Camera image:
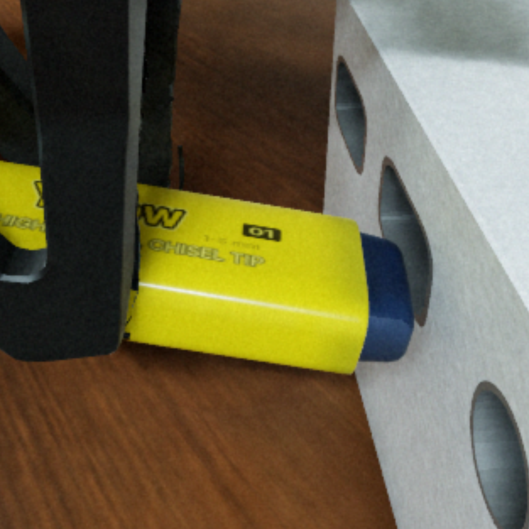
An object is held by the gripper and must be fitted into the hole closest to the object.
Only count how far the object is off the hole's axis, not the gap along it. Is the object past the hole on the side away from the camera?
No
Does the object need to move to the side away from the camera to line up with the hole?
Yes
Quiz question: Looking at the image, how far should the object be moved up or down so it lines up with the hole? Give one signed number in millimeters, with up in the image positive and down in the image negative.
+9 mm
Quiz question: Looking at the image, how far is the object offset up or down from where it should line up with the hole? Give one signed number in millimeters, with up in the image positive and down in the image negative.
-9 mm
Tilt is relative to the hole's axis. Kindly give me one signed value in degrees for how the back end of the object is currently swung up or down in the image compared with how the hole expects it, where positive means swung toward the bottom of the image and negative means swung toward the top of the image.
-12°
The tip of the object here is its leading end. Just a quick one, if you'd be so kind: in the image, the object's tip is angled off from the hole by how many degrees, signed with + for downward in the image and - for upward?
+12°
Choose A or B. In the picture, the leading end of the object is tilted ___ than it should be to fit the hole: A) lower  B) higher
A
